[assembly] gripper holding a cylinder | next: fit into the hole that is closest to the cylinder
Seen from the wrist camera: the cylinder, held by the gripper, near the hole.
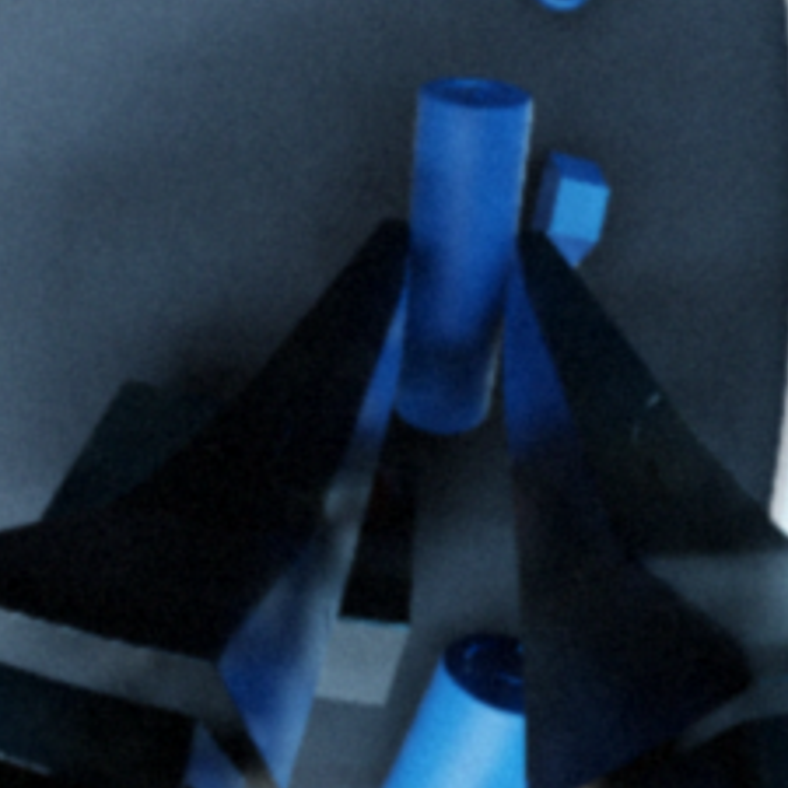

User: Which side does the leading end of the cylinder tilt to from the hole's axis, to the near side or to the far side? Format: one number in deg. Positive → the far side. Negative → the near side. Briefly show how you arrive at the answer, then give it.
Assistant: Leading end at (440, 408)
50 mm back along its center line: (474, 92)
If it were straight, that would be at (501, 92)
The difference has a component of 2.8 px to the near side
At about 1.83 px/mm, that's 2.8 / 1.83 = 1.5 mm
Its back end leans asin(1.5 / 50) = 2° that way, so its leading end points to the far side
Answer: 2

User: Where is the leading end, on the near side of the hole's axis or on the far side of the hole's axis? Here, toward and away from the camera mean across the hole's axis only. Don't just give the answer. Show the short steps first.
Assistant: Leading end at (440, 408), hole at (335, 488)
Gap along the axis ≈ 24.8 mm
Pushed straight in, it lands at (414, 516)
Its miss has a component of 13.4 px to the near side
Scale that way ≈ 3.94 px/mm
Offset = 13.4 / 3.94 = 3.4 mm
Answer: near side

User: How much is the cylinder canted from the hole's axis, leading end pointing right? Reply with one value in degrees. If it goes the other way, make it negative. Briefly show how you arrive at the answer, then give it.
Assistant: Leading end at (440, 408)
50 mm back along its center line: (474, 92)
If it were straight, that would be at (501, 92)
The difference has a component of 27.2 px left
At about 7.85 px/mm, that's 27.2 / 7.85 = 3.5 mm
Its back end leans asin(3.5 / 50) = 4° that way, so its leading end points right
Answer: 4

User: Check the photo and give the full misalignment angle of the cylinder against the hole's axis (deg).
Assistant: 4 degrees
